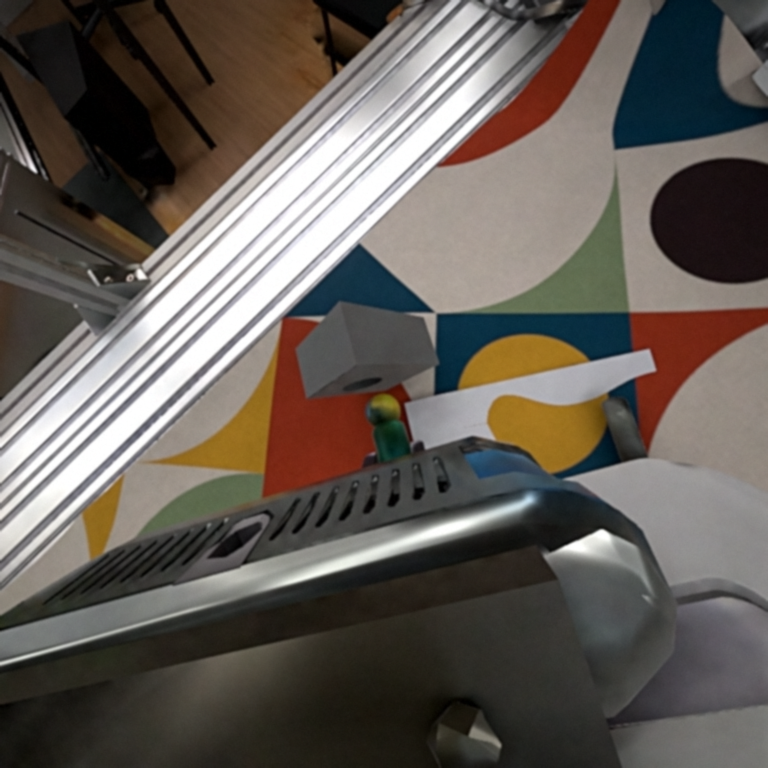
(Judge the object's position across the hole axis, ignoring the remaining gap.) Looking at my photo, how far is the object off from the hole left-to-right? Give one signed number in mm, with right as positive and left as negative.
+9.1 mm

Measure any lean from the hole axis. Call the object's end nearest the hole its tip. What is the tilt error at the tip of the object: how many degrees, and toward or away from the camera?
7° away from the camera

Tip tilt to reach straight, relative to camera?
7° toward the camera.
